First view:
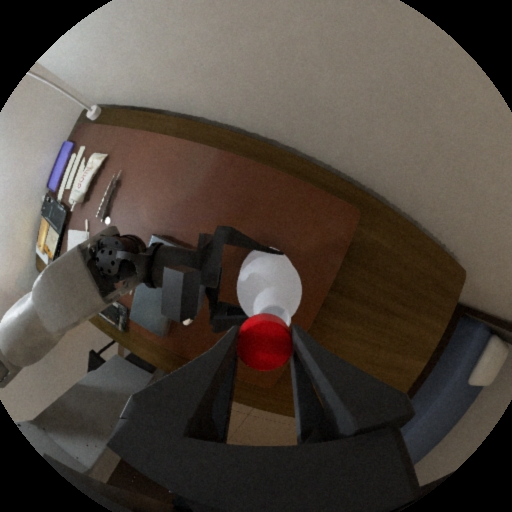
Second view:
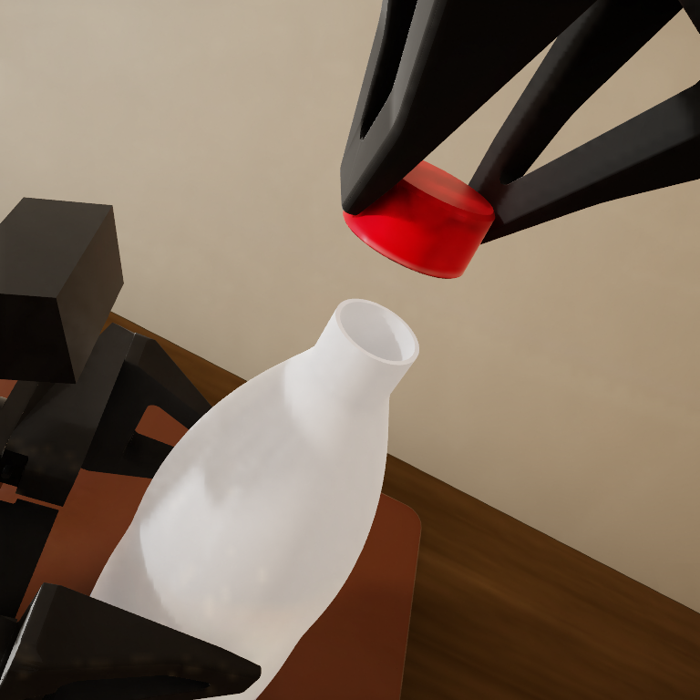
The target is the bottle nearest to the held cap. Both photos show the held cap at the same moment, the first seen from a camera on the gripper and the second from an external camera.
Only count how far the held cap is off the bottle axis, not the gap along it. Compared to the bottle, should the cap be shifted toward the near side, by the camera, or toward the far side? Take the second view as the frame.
Toward the far side, 4 mm.

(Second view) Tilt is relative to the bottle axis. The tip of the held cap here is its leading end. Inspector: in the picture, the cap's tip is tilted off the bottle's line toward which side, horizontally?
Right

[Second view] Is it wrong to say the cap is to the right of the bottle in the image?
Yes

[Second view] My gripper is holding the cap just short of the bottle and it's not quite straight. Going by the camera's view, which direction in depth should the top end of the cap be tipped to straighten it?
Toward the camera

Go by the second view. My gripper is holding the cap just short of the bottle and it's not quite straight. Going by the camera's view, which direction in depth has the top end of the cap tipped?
Away from the camera

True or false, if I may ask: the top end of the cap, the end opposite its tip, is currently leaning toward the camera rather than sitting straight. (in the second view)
False
